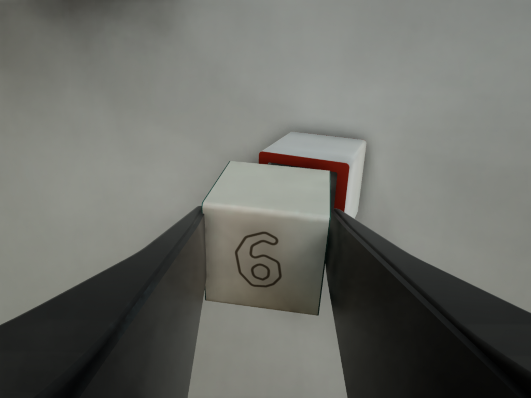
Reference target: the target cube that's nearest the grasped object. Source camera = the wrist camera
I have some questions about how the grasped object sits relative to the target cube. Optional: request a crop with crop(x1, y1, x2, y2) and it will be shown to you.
crop(220, 70, 440, 290)
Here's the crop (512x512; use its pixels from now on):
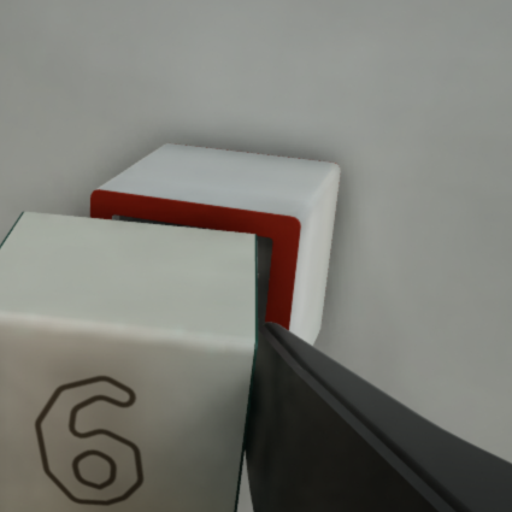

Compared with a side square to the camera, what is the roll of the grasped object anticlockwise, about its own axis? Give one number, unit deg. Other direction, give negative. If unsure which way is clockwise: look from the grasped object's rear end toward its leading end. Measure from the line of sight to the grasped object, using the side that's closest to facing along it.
10.4

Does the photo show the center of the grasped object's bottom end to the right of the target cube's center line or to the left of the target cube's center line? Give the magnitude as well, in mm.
4.8 mm left

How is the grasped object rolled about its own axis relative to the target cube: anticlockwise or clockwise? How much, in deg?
1.9° clockwise

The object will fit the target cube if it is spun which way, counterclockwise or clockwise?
counterclockwise

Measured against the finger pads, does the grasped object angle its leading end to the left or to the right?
right

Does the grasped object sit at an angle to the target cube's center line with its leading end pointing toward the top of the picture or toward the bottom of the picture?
up

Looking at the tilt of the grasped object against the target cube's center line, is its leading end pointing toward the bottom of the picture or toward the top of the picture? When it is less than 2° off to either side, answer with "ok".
up

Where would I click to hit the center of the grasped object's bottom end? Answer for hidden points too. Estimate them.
[133, 321]

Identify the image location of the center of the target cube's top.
[185, 303]

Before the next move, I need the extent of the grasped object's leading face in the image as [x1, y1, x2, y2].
[24, 208, 258, 426]

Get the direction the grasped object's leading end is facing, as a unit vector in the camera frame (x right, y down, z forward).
[0.15, -0.43, 0.89]

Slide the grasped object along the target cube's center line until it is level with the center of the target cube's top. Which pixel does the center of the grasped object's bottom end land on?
[152, 302]
